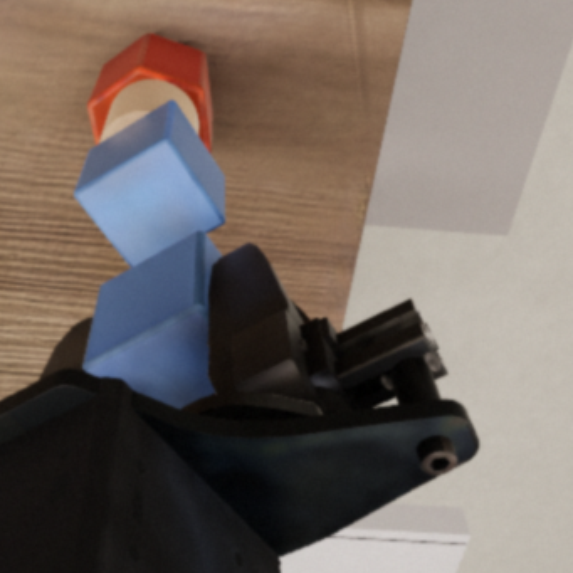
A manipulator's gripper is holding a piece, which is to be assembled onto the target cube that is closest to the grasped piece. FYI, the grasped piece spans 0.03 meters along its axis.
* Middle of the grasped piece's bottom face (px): (184,300)
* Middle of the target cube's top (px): (150,209)
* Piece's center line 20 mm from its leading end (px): (181,353)
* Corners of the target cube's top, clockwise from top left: (70,194), (168,136), (227,224), (134,274)
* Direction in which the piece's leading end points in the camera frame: [-0.02, -0.59, 0.81]
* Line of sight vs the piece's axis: 35 deg
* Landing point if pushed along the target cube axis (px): (188,242)

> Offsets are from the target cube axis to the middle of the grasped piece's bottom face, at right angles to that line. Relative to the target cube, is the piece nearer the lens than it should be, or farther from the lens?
Farther

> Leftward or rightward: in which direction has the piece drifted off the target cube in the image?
Rightward

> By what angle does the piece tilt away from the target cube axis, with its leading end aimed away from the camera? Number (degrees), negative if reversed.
-1

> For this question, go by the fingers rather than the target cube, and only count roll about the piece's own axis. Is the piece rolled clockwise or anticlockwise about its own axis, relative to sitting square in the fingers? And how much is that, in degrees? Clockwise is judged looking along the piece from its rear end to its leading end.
0 deg

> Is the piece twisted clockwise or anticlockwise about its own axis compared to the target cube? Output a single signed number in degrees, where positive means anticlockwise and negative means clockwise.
1
